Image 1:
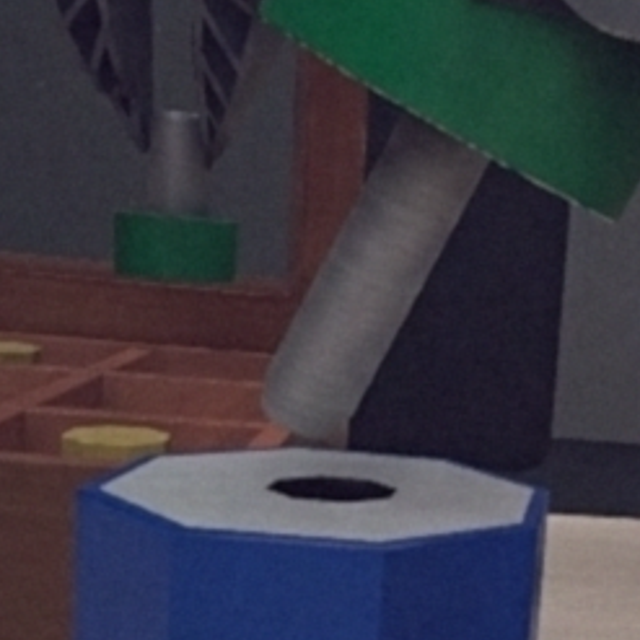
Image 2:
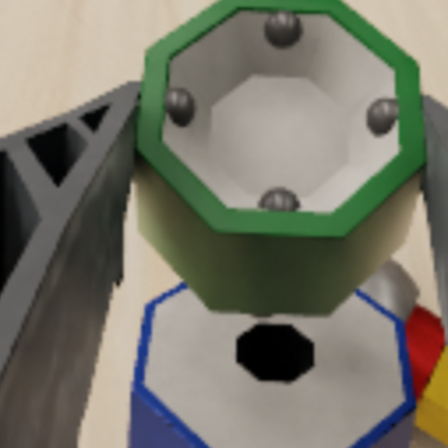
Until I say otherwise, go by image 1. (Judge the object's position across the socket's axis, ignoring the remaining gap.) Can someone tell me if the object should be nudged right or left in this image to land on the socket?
It should be nudged right.
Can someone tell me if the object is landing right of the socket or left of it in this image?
It's landing left of it.
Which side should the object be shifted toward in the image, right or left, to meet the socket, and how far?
Right, 3 mm
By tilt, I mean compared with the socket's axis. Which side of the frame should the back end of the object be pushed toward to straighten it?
Left
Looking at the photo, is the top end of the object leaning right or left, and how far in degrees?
Right, 23.1°
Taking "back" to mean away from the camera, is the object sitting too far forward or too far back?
too far forward
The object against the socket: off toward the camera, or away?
toward the camera
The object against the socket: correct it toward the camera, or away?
away
